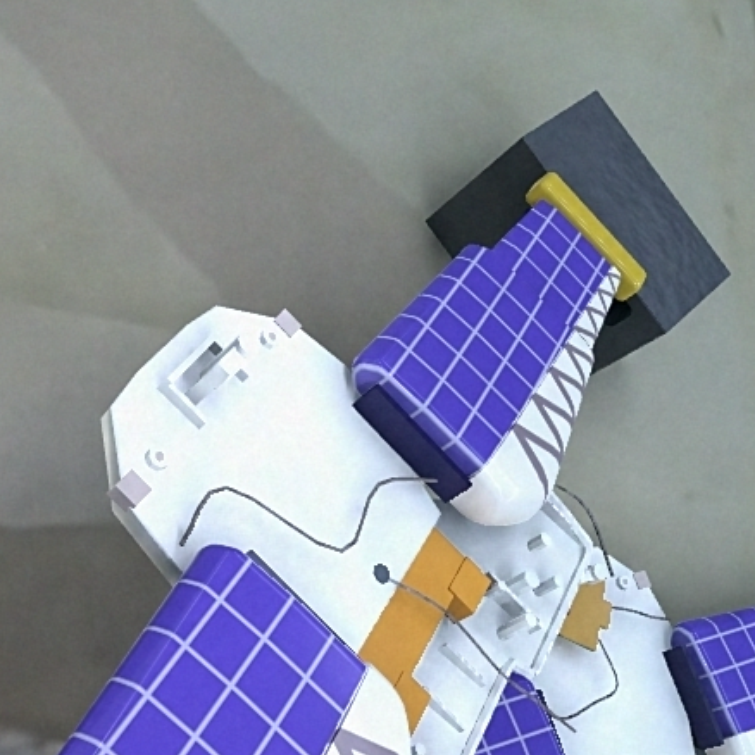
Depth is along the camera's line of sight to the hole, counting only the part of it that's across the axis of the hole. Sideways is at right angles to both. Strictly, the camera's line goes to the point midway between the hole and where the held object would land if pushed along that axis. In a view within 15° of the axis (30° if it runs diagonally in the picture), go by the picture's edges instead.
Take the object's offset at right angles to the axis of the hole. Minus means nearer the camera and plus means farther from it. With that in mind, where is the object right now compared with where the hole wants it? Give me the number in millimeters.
-17.1 mm
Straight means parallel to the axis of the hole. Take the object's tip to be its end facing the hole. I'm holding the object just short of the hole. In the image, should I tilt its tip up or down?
Down
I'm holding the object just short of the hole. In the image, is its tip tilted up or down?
Up
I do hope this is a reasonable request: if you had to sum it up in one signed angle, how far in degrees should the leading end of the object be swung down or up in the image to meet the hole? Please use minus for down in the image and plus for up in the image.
-10°
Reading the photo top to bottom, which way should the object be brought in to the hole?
Toward the bottom
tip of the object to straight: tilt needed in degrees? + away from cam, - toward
-12°
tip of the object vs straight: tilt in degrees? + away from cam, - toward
+12°
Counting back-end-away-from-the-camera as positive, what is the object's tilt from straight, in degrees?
-12 degrees
